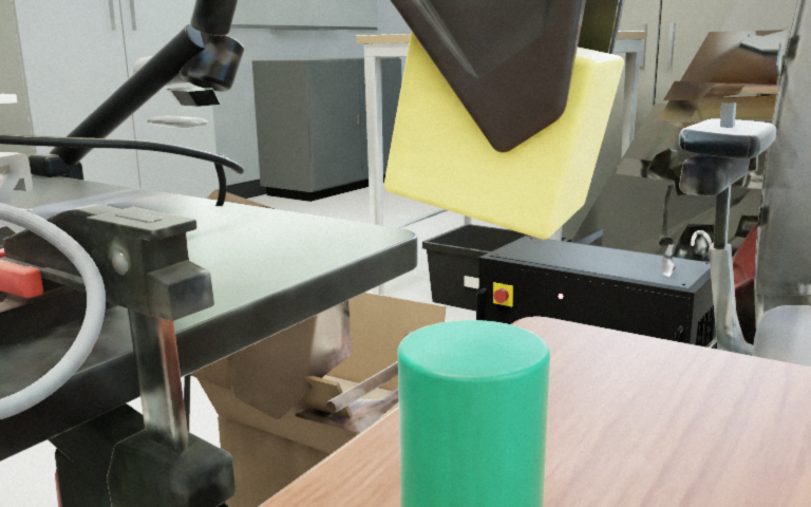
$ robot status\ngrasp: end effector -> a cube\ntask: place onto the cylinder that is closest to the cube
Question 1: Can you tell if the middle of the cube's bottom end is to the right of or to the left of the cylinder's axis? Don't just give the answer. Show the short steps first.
Bottom at (488, 200), cylinder at (473, 345)
Gap along the axis ≈ 28.7 mm
Pushed straight on, it lands at (486, 346)
Its miss has a component of 12.5 px right
Scale that way ≈ 5.2 px/mm
Offset = 12.5 / 5.2 = 2.4 mm
So: Right

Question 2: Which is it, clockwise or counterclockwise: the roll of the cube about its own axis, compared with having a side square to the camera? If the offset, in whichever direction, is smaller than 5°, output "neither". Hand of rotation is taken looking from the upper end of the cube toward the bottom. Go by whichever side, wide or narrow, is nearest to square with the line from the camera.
Clockwise

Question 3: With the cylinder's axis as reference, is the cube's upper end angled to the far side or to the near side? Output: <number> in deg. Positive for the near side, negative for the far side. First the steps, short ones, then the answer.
If it were straight, the cube would be seen about 79° from end-on
It's seen about 75° from end-on
Its upper end leans 79 - 75 = 4° to the near side, so its bottom points to the far side
So: 4

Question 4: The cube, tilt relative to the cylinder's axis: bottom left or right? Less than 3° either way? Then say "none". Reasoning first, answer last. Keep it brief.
Bottom at (488, 200)
10 mm back along its center line: (500, 147)
If it were straight, that would be at (488, 145)
The difference has a component of 11.2 px right
At about 5.64 px/mm, that's 11.2 / 5.64 = 2.0 mm
Its upper end leans asin(2.0 / 10) = 12° that way, so its bottom points left
So: Left

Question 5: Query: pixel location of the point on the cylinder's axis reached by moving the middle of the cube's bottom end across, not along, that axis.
(475, 199)
